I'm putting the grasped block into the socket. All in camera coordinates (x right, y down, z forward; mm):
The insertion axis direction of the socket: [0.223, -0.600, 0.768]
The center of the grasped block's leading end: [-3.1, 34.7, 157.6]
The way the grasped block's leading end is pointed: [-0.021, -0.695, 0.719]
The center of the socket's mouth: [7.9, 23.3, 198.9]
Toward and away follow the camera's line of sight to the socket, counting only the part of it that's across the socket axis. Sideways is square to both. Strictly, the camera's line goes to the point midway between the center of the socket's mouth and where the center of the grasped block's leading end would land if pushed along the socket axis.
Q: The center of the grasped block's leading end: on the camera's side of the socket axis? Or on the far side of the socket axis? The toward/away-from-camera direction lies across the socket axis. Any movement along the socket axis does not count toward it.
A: Camera's side

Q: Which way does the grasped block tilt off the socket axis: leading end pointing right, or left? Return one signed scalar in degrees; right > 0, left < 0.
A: -15.0

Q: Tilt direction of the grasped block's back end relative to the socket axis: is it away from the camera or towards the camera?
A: Away

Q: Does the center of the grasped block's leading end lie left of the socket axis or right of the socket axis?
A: Left
